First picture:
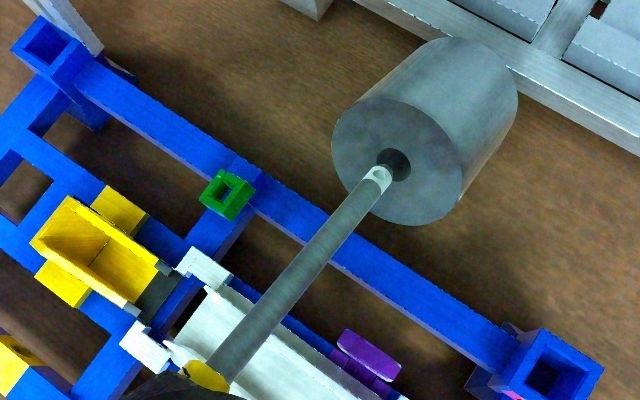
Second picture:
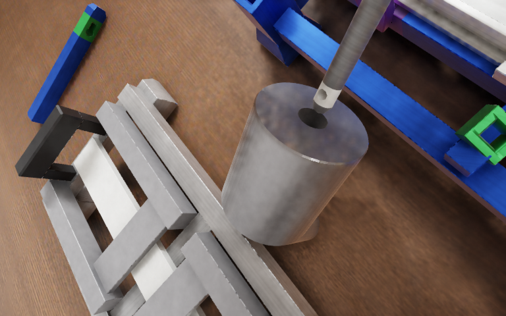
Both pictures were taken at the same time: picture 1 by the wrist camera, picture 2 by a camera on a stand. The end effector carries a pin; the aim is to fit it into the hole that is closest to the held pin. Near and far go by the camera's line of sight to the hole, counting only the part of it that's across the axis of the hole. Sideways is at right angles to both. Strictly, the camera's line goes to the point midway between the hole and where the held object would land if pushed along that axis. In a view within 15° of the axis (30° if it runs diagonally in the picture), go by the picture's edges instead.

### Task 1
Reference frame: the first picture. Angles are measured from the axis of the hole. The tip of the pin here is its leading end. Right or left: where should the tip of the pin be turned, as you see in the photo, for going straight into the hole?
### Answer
right
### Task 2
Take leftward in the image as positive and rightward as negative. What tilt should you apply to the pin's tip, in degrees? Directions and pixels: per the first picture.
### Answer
-2°
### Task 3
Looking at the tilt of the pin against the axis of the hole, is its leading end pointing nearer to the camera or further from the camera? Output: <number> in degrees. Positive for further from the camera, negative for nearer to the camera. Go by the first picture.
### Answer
-1
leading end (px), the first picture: [385, 170]
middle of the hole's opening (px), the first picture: [393, 165]
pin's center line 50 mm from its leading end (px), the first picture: [298, 275]
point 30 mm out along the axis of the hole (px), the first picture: [345, 217]
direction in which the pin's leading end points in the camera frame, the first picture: [0.49, -0.54, 0.68]
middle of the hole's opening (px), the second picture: [313, 118]
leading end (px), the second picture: [318, 110]
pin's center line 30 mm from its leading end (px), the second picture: [363, 25]
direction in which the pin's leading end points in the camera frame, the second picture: [-0.29, 0.71, 0.65]
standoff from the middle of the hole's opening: 4.1 mm
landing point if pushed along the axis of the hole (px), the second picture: [314, 119]
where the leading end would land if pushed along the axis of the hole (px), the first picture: [391, 163]
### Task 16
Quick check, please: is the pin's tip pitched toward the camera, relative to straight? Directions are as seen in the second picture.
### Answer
Yes
